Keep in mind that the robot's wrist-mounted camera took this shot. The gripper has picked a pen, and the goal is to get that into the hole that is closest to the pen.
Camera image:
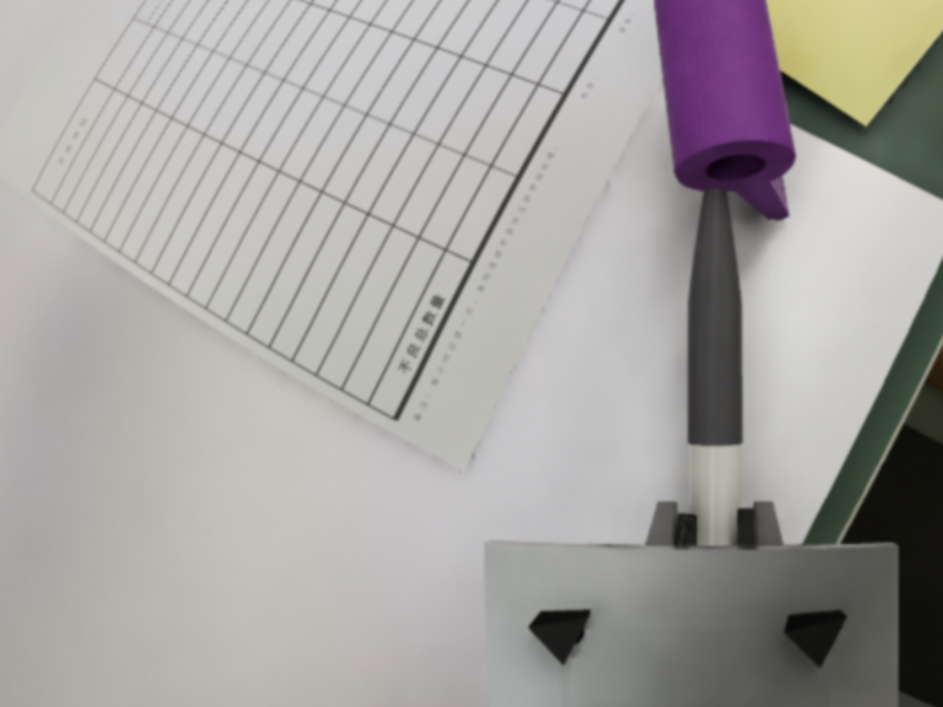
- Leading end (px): (714, 189)
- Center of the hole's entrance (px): (735, 167)
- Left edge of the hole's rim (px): (705, 172)
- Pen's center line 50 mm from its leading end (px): (715, 447)
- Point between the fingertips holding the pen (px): (715, 548)
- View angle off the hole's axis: 66 degrees
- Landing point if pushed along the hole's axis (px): (712, 174)
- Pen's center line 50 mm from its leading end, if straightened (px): (753, 446)
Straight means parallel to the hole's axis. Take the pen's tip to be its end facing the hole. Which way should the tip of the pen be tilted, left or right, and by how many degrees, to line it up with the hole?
Left, 9 degrees
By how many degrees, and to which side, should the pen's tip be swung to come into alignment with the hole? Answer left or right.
9 degrees, left
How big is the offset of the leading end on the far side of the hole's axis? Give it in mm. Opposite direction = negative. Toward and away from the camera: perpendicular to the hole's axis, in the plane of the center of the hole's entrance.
1.7
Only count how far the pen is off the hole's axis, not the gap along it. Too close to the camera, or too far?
Too far.
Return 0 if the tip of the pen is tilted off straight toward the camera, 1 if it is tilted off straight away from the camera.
0
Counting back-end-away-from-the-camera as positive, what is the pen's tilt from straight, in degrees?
12 degrees
